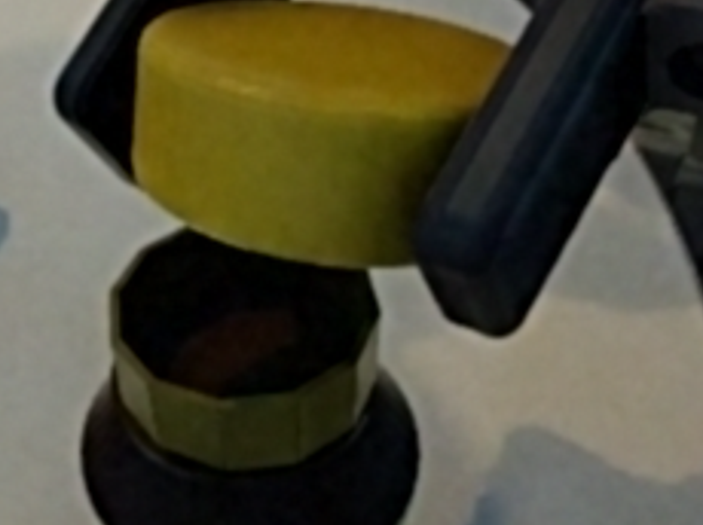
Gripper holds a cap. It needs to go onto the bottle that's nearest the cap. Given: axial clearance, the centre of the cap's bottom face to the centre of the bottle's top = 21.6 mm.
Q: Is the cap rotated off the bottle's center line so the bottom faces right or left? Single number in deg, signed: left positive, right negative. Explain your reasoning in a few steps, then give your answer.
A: Bottom at [318, 186]
10 mm back along its center line: [332, 100]
If it were straight, that would be at [320, 111]
The difference has a component of 13.3 px right
At about 9.62 px/mm, that's 13.3 / 9.62 = 1.4 mm
Its upper end leans asin(1.4 / 10) = 8° that way, so its bottom points left
=> 8

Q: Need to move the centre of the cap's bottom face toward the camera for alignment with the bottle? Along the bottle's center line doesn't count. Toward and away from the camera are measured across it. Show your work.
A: Bottom at [318, 186], bottle at [239, 300]
Gap along the axis ≈ 21.6 mm
Pushed straight on, it lands at [315, 318]
Its miss has a component of 19.4 px toward the camera
Scale that way ≈ 5.52 px/mm
Offset = 19.4 / 5.52 = 3.5 mm
=> No

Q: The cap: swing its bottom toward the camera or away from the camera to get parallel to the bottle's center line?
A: Away

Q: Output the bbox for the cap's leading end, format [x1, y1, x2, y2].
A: [132, 123, 512, 276]

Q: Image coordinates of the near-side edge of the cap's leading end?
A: [338, 274]

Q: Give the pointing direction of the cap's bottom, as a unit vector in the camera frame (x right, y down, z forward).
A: [-0.06, 0.88, 0.48]

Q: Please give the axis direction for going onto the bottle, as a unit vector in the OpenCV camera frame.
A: [0.11, 0.72, 0.68]

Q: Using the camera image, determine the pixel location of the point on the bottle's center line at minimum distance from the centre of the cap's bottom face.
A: [232, 170]

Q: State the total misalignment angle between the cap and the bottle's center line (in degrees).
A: 18
